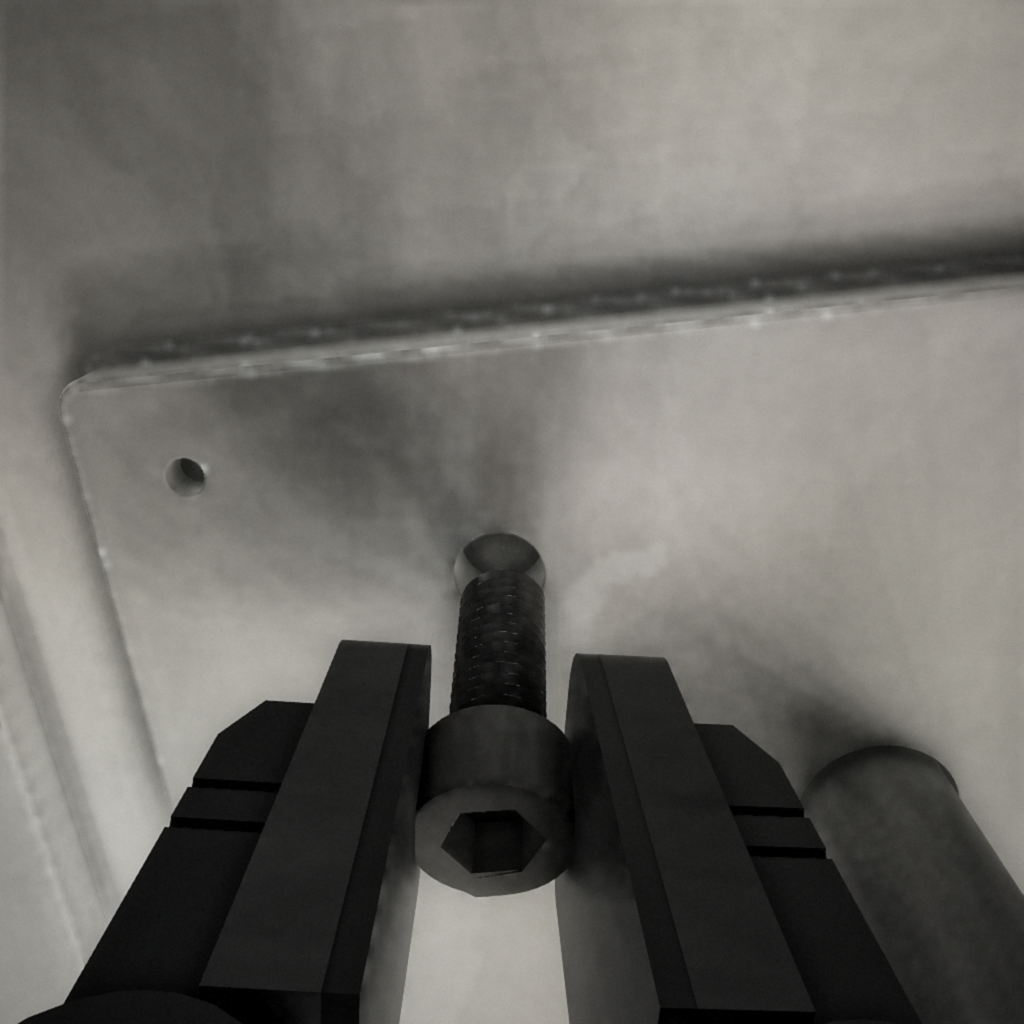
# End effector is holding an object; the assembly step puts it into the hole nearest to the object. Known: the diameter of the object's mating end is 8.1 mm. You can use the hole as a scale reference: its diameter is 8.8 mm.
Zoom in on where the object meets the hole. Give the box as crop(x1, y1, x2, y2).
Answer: crop(270, 470, 700, 900)
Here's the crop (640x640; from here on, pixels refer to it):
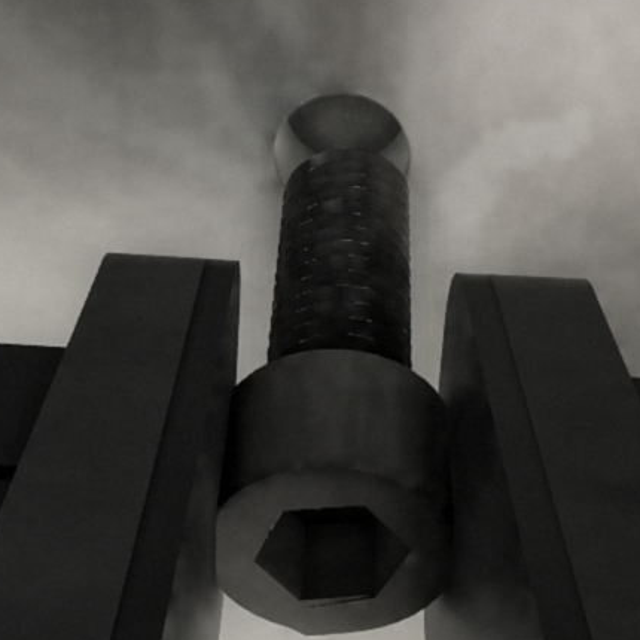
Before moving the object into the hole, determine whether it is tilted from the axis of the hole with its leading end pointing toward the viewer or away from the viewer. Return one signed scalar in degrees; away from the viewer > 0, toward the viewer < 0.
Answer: -12
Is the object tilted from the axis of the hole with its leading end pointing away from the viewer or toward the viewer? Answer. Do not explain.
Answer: Toward
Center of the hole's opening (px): [341, 156]
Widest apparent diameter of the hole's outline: 134 px
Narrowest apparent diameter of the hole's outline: 121 px
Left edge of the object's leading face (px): [283, 191]
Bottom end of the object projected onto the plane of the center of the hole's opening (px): [347, 181]
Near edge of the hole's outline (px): [346, 94]
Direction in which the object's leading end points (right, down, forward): [0.02, -0.55, 0.84]
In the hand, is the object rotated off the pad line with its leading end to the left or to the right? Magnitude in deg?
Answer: Right, 1°
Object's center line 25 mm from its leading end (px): [333, 502]
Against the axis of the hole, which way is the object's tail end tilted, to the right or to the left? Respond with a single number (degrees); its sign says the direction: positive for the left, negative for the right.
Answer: -1
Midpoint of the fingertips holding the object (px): [334, 499]
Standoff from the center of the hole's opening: 2 mm
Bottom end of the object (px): [346, 195]
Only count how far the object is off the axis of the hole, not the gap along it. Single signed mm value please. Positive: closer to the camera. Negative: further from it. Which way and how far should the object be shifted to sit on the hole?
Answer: 2
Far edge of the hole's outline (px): [336, 216]
